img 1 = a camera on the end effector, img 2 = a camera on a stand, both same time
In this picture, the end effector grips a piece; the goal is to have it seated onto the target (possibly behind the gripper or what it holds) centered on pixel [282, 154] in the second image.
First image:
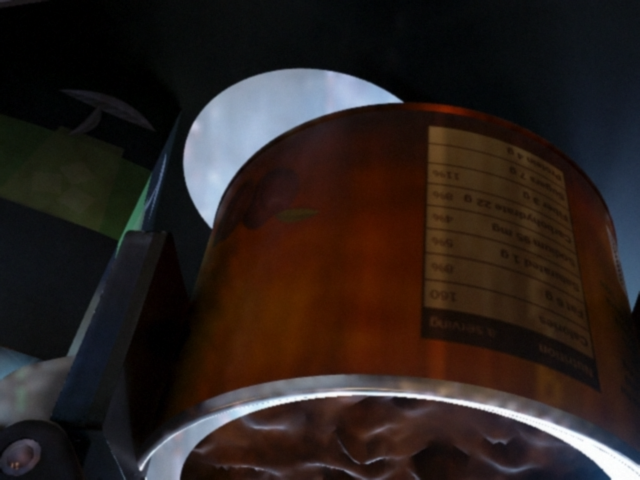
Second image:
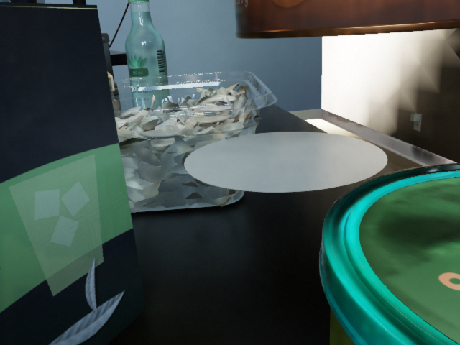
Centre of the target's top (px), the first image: (314, 185)
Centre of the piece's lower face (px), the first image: (407, 266)
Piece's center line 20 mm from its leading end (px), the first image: (403, 340)
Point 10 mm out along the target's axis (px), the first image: (309, 210)
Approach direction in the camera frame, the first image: [0.13, -0.69, 0.72]
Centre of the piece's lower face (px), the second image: (355, 30)
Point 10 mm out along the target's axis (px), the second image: (281, 127)
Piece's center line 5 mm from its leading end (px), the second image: (356, 15)
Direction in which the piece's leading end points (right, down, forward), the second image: [0.06, 0.94, 0.35]
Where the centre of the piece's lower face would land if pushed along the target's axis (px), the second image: (351, 143)
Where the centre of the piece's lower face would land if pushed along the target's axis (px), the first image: (414, 151)

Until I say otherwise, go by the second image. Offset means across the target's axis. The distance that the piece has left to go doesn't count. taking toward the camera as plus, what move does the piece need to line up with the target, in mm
+15 mm

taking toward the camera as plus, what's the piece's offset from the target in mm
-15 mm

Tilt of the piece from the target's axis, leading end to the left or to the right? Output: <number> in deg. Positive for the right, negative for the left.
-0.5

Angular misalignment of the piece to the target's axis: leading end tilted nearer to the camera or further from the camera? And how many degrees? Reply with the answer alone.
Further, 1.1 deg

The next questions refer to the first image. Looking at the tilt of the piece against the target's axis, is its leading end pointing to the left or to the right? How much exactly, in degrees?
Left, 0.5 deg

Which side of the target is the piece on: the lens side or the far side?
the lens side
